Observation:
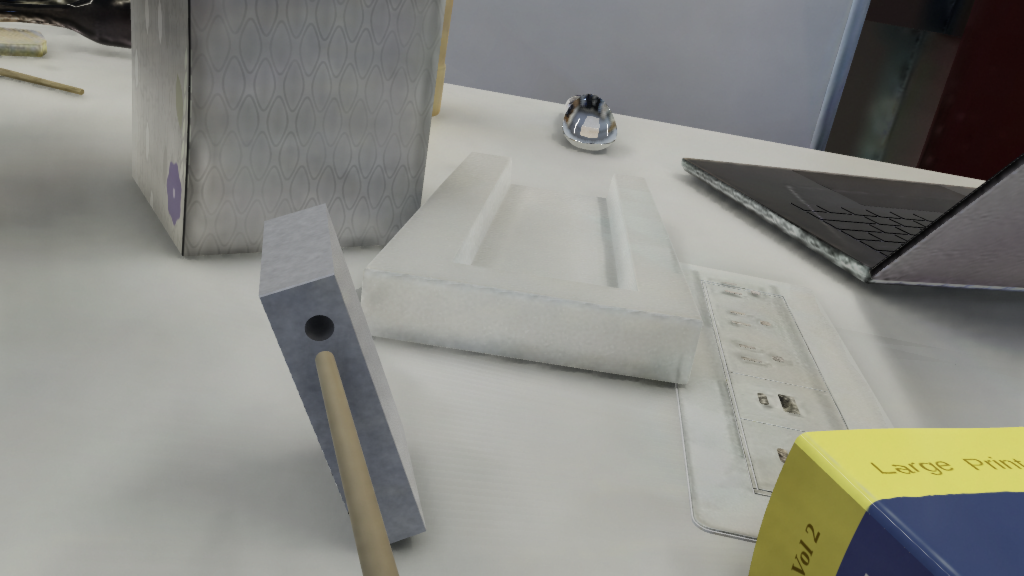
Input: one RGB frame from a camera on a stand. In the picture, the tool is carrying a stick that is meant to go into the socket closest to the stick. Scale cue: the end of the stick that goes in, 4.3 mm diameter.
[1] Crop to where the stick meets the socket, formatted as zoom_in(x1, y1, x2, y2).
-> zoom_in(230, 280, 390, 440)
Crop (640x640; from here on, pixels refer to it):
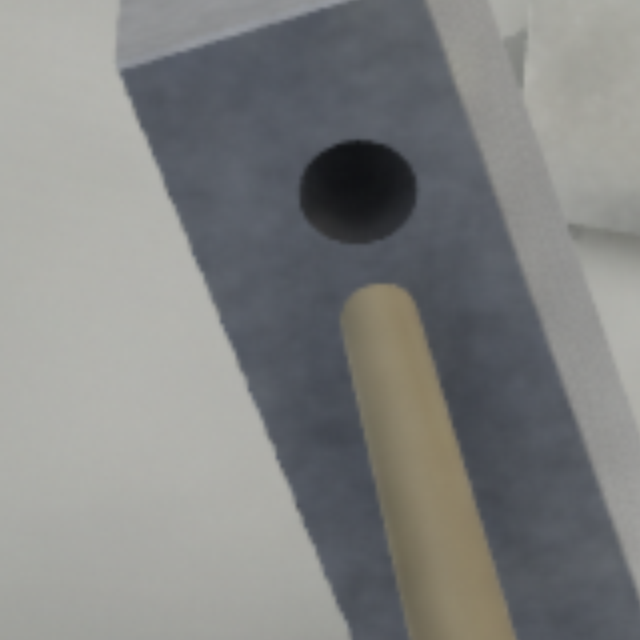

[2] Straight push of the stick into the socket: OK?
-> No. Tilt the stick's tail end 5 deg to the left and 5 deg toward the viewer, pivoting on its leading end. Move the stick 1.6 mm toward the viewer. Then push it straight in.

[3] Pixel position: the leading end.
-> [377, 313]

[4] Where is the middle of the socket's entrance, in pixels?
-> [358, 192]

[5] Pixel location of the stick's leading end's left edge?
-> [338, 319]

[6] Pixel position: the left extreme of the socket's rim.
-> [298, 197]

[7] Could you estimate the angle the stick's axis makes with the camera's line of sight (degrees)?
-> 34

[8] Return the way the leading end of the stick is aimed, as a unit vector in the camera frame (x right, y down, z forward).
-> [-0.33, -0.47, 0.82]

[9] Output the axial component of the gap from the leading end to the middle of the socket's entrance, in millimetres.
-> 10.4

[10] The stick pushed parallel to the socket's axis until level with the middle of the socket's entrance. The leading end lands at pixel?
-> [370, 218]

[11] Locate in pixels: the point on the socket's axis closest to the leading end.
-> [365, 286]
